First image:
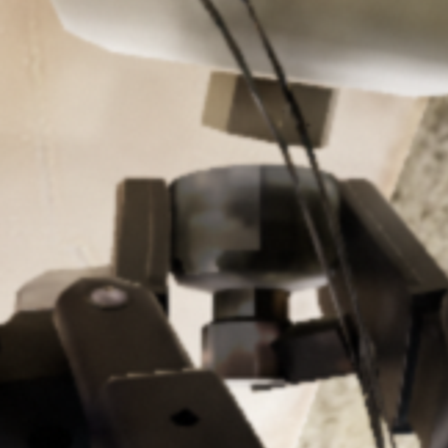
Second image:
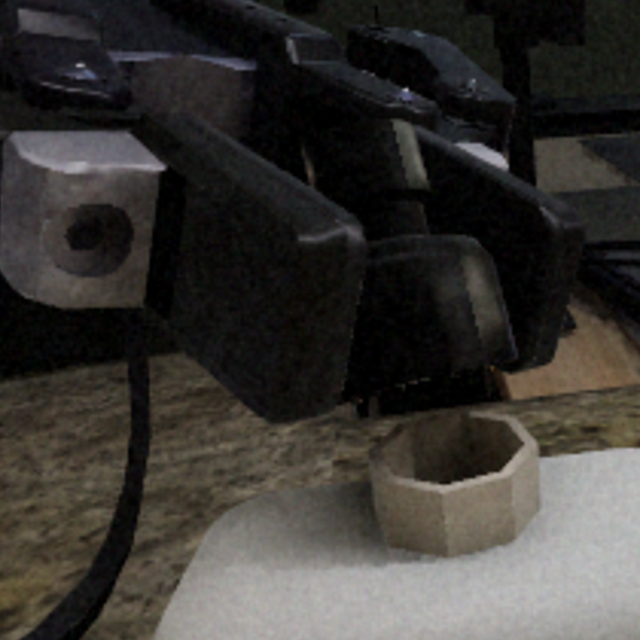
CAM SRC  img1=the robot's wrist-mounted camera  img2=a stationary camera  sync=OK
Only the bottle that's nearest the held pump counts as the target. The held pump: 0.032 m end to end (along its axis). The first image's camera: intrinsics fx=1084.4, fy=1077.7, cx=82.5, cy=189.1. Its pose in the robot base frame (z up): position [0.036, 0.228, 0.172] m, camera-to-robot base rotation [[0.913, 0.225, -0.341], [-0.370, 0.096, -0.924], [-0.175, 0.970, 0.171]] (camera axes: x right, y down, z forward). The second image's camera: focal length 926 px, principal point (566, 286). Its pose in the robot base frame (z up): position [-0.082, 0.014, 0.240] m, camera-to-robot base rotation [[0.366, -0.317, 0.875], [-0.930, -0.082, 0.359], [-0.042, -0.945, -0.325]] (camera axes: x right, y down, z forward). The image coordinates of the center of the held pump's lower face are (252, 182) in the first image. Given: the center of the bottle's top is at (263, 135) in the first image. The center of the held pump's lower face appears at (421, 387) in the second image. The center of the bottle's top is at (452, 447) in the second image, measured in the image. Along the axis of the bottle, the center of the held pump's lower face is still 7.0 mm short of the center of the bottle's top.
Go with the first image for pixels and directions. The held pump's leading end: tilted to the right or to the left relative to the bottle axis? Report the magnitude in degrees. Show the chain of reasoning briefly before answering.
Leading end at (252, 182)
30 mm back along its center line: (249, 382)
If it were straight, that would be at (213, 368)
The difference has a component of 37.1 px to the right
At about 6.74 px/mm, that's 37.1 / 6.74 = 5.5 mm
Its back end leans asin(5.5 / 30) = 11° that way, so its leading end points to the left
Answer: 11° left
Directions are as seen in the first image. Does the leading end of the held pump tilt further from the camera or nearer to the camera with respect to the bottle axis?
further
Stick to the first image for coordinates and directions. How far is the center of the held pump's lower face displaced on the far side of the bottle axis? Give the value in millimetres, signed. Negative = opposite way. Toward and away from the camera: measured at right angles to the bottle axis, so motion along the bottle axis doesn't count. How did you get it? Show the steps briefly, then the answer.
The first image: leading end at (252, 182), bottle at (263, 135)
The second image: leading end at (421, 387), bottle at (452, 447)
Let g be the gap along the axis, d the offset away from the first image's camera, and s the offset to the right in the first image
s ≈ -0.3 mm
In the first image it looks 7.4 mm out along the axis: 1.0 g - 0.09 d = 7.4
In the second image it looks -2.9 mm across the axis (right is positive): 0.74 d + 0.67 s = -2.9
Solving: g = 7.1 mm, d = -3.6 mm
Answer: -3.6
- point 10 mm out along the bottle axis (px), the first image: (250, 198)
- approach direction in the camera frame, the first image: [0.18, -0.97, -0.17]
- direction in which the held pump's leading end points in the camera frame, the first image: [0.05, -0.97, 0.23]
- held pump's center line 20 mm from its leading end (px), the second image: (380, 222)
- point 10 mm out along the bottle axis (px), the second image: (445, 369)
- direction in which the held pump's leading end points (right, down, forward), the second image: [0.25, 0.97, -0.04]
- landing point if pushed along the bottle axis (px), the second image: (427, 441)
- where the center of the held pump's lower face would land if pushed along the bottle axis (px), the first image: (261, 137)
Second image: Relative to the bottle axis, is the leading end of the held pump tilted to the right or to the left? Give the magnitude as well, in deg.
8° right
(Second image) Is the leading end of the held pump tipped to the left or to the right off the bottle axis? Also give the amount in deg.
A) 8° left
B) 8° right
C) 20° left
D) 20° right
B
